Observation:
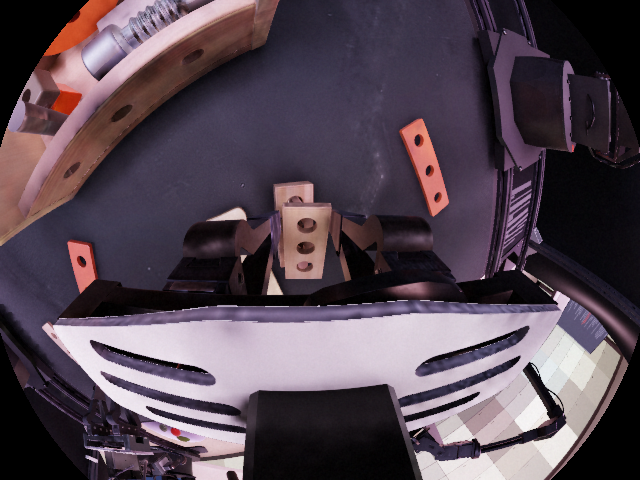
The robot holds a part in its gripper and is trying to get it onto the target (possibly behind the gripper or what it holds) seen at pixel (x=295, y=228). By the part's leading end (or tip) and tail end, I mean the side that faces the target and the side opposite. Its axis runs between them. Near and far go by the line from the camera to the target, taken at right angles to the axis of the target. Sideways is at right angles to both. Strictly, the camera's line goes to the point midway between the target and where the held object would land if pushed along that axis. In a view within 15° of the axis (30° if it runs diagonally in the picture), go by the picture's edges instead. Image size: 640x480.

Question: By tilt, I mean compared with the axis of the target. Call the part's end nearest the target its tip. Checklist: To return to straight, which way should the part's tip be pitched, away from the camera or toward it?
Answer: The tip should be pitched 10.6° away from the camera.
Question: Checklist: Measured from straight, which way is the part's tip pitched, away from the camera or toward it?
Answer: The tip is pitched 10.6° toward the camera.
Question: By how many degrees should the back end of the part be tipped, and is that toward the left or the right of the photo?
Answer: 19.1°, toward the right.
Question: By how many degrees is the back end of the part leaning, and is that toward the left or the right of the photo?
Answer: 19.1°, toward the left.
